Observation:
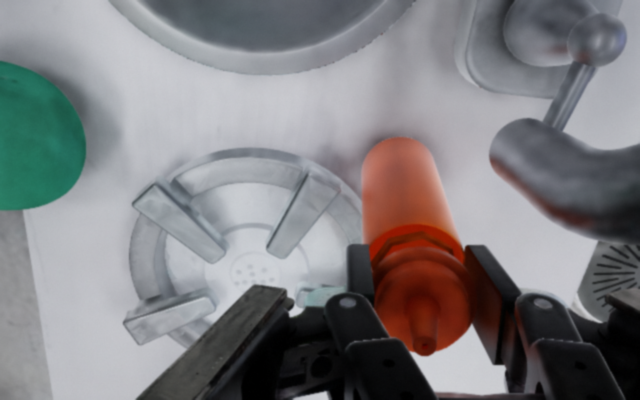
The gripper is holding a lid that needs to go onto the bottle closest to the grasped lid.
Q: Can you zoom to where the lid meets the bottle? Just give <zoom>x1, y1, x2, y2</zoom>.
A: <zoom>330, 160, 570, 400</zoom>
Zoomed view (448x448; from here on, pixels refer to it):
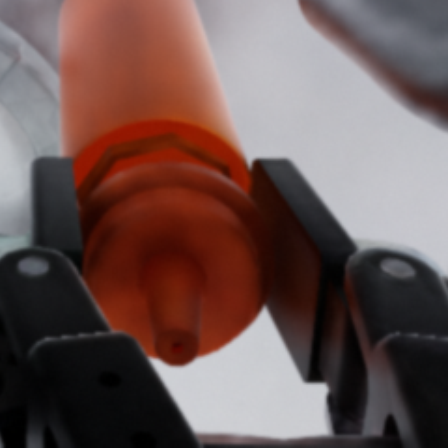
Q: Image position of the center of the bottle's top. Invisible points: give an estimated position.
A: (158, 211)
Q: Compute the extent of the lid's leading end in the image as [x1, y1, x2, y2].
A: [66, 159, 270, 345]
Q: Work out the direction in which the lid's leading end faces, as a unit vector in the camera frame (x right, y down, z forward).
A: [0.10, -0.23, 0.97]
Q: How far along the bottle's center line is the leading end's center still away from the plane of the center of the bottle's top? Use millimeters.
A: 8 mm
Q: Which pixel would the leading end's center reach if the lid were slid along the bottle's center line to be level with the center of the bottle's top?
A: (159, 228)
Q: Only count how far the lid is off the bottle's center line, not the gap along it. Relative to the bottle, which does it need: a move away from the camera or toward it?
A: toward
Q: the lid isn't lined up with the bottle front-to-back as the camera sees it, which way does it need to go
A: forward, toward the camera
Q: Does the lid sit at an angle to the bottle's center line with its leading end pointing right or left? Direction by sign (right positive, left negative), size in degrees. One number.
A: 1
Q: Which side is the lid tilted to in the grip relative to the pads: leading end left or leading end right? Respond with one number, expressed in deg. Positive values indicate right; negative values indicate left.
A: 4
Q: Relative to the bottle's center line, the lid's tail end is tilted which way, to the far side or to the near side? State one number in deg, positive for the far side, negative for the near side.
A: -13
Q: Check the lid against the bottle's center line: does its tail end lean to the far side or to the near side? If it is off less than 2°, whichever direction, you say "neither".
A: near side
